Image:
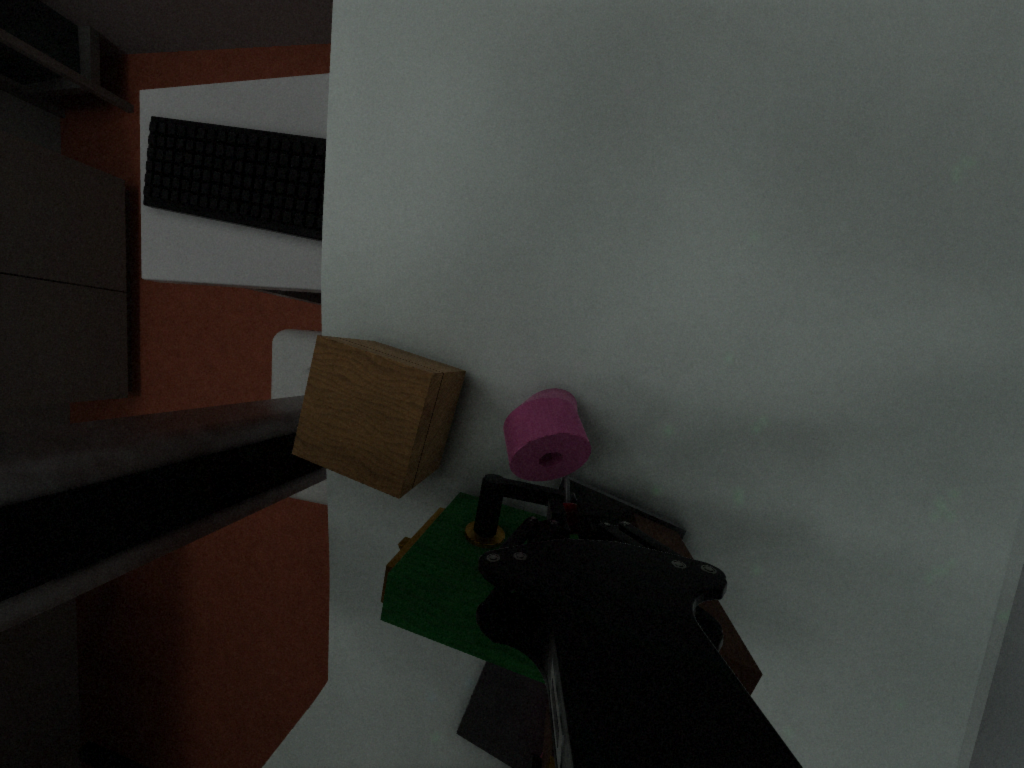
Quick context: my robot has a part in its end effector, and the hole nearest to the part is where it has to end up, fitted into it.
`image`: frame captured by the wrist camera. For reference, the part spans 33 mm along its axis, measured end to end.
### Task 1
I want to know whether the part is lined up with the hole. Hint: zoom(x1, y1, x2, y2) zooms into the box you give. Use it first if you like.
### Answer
zoom(520, 410, 650, 540)
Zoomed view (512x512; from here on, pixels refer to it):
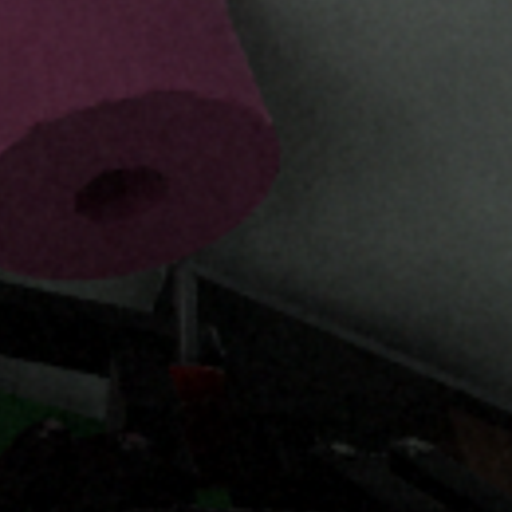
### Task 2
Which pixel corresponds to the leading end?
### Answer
x=182, y=257
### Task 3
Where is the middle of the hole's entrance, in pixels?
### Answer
x=121, y=195
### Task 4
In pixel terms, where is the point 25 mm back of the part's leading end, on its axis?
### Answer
x=189, y=427
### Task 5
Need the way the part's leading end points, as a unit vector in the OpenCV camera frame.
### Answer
[0.05, -0.86, 0.50]
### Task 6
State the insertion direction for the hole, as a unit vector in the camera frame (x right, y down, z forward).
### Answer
[-0.16, -0.68, 0.72]
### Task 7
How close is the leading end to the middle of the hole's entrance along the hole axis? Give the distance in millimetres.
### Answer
13.4 mm
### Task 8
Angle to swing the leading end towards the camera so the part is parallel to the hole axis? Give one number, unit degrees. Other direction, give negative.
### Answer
-13
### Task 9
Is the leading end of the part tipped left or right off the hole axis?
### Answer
right
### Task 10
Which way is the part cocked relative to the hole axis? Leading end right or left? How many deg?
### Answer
right, 15°
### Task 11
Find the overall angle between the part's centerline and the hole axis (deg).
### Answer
20°
